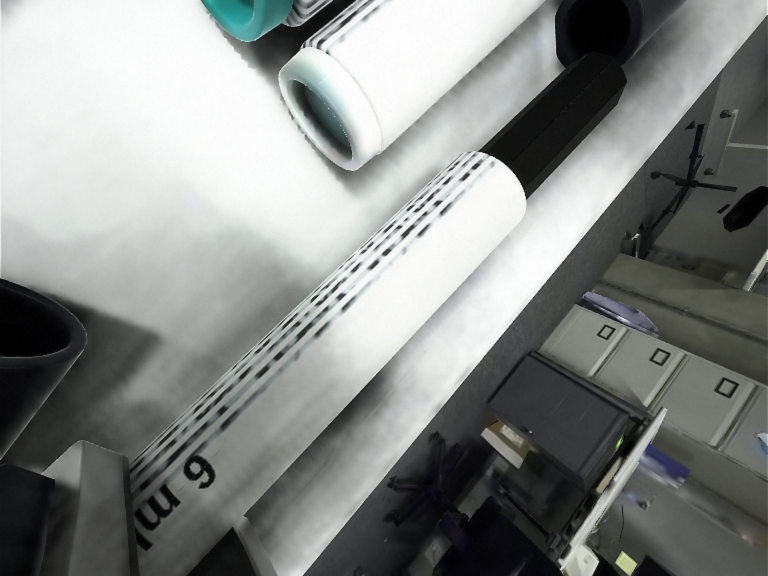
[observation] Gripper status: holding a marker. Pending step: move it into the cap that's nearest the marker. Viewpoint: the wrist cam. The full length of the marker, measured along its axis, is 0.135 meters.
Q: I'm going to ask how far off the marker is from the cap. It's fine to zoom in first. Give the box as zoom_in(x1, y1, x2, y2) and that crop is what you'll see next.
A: zoom_in(440, 0, 730, 290)
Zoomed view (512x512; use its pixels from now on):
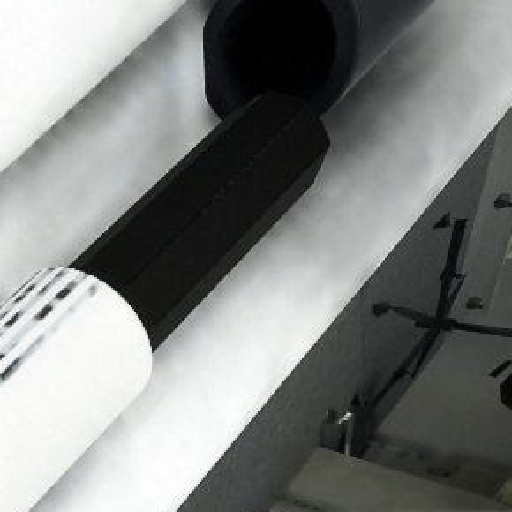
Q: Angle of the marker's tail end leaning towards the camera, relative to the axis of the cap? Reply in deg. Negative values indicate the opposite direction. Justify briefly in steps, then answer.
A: If it were straight, the marker would be seen about 37° from end-on
It's seen about 36° from end-on
Its tail end leans 37 - 36 = 1° towards the camera, so its leading end points away from the camera
Final answer: 1
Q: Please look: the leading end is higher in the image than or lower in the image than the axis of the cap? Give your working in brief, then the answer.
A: Leading end at [270, 149], cap at [272, 56]
Gap along the axis ≈ 8.4 mm
Pushed straight in, it lands at [307, 113]
Its miss has a component of 66.4 px down in the image
Scale that way ≈ 7.81 px/mm
Offset = 66.4 / 7.81 = 8.5 mm
Final answer: lower
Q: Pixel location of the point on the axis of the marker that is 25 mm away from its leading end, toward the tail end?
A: [153, 265]
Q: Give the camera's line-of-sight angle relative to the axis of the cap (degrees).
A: 34
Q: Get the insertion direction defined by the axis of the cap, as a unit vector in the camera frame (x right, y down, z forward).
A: [0.71, -0.68, 0.21]
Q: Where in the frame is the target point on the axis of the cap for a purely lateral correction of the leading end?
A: [233, 91]
